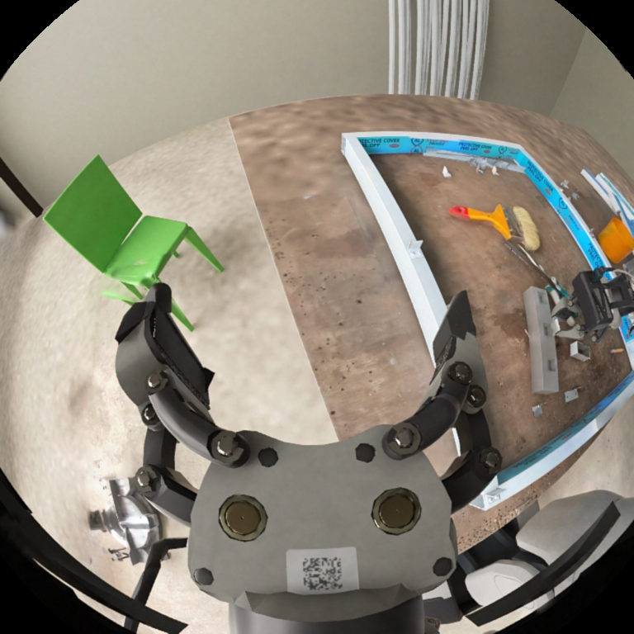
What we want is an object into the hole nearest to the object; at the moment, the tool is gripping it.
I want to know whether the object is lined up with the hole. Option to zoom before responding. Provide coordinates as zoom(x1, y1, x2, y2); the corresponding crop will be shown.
zoom(500, 280, 600, 380)
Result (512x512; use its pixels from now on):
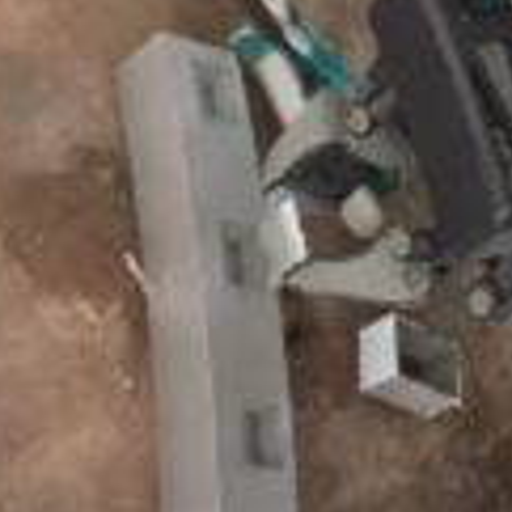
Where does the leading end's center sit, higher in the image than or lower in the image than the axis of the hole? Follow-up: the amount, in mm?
lower, 6.4 mm
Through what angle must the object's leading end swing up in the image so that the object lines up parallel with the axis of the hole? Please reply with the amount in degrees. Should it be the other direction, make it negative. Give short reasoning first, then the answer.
Leading end at (280, 253)
10 mm back along its center line: (298, 241)
If it were straight, that would be at (299, 241)
The difference has a component of 0.7 px up in the image
At about 3.06 px/mm, that's 0.7 / 3.06 = 0.2 mm
Its rear end leans asin(0.2 / 10) = 1° that way, so its leading end points down in the image
Answer: +1
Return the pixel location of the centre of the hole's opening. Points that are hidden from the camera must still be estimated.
(243, 254)
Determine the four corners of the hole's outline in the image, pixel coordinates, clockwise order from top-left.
(217, 217), (258, 227), (267, 290), (226, 282)
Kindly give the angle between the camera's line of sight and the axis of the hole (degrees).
50°
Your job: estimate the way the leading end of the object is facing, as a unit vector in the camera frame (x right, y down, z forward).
[0.09, 0.40, 0.91]
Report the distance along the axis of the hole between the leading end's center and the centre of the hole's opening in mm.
28.0 mm
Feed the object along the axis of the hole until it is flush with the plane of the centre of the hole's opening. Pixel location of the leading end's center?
(229, 283)
